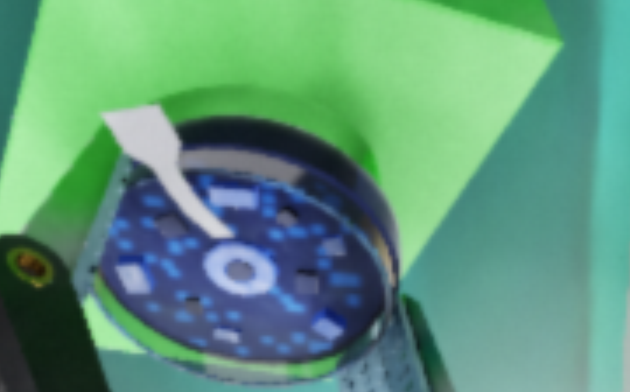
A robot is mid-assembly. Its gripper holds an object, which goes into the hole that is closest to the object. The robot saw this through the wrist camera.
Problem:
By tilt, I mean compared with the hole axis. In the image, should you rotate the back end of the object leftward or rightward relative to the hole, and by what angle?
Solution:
Rightward, 12°
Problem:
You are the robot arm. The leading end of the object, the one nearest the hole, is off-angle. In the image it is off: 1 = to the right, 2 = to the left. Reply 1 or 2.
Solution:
1
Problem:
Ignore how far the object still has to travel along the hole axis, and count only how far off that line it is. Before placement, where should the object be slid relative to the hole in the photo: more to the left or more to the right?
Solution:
It should be slid more to the left.
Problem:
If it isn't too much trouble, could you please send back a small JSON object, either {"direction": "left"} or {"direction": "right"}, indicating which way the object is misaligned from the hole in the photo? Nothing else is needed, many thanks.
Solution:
{"direction": "right"}
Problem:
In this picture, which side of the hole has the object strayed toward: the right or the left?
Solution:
It has strayed toward the right.
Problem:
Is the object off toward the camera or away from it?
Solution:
toward
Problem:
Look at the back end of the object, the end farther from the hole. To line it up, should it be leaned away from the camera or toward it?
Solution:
Away
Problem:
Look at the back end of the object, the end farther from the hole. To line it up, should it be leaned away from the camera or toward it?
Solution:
Away
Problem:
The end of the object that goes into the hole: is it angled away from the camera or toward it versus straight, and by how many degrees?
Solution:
Away from the camera, 3°
